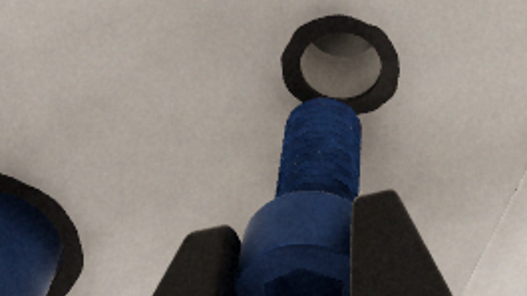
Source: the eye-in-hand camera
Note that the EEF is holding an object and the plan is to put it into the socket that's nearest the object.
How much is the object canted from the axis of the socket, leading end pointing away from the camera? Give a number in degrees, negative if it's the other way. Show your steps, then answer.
If it were straight, the object would be seen about 33° from end-on
It's seen about 33° from end-on
Its back end leans 33 - 33 = 0°
Answer: 0
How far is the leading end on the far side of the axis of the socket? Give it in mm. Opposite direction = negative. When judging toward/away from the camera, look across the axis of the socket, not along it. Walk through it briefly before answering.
Leading end at (323, 127), socket at (340, 68)
Gap along the axis ≈ 4.7 mm
Pushed straight in, it lands at (325, 103)
Its miss has a component of 36.6 px away from the camera
Scale that way ≈ 7.82 px/mm
Offset = 36.6 / 7.82 = 4.7 mm
Answer: 4.7
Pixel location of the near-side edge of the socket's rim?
(343, 32)
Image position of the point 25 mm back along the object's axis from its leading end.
(307, 276)
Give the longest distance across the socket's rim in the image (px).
81 px
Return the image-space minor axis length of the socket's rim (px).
70 px
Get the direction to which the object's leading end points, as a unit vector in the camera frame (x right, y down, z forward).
[0.06, -0.56, 0.82]
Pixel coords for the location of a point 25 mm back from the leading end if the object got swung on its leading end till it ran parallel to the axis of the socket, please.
(311, 278)
